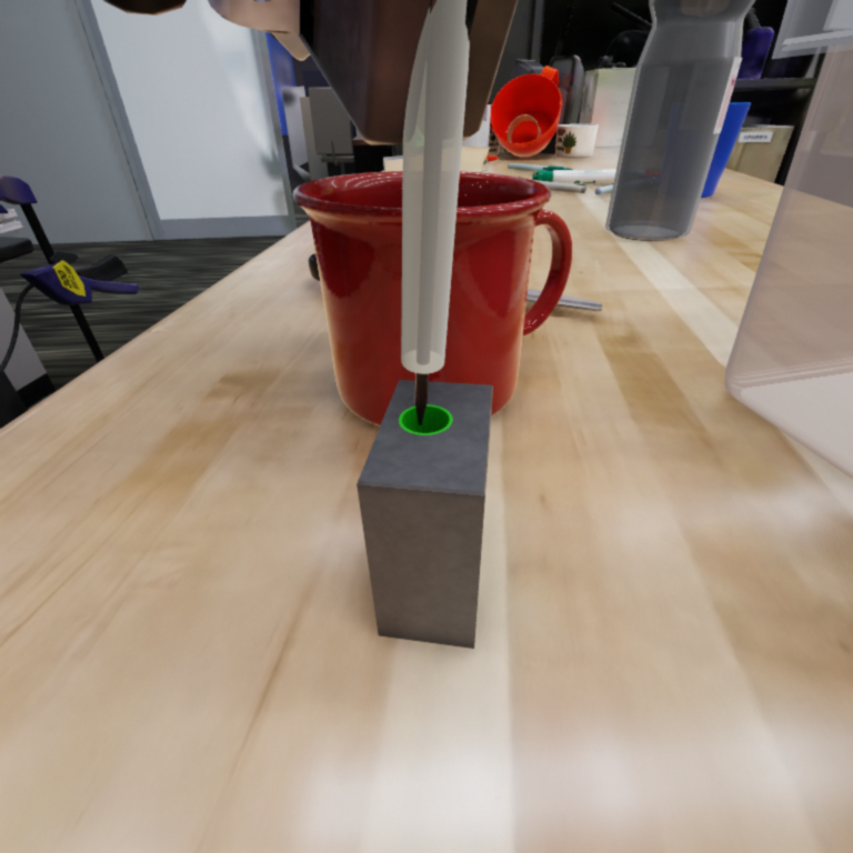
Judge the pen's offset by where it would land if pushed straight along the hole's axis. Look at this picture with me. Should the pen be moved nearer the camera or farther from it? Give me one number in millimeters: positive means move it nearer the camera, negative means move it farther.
-2.1 mm
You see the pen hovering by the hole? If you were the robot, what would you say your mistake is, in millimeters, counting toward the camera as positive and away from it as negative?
+2.1 mm
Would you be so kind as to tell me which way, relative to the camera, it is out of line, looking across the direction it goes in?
Toward the camera
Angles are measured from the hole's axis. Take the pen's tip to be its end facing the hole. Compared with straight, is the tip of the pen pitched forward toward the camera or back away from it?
The tip is pitched back away from the camera.
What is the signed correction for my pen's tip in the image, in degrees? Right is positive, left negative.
4°
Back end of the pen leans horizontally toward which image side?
Right
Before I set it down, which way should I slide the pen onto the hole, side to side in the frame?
Right
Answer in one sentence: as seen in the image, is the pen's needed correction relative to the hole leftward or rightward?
Its needed correction is rightward.
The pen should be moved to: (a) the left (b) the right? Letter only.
b
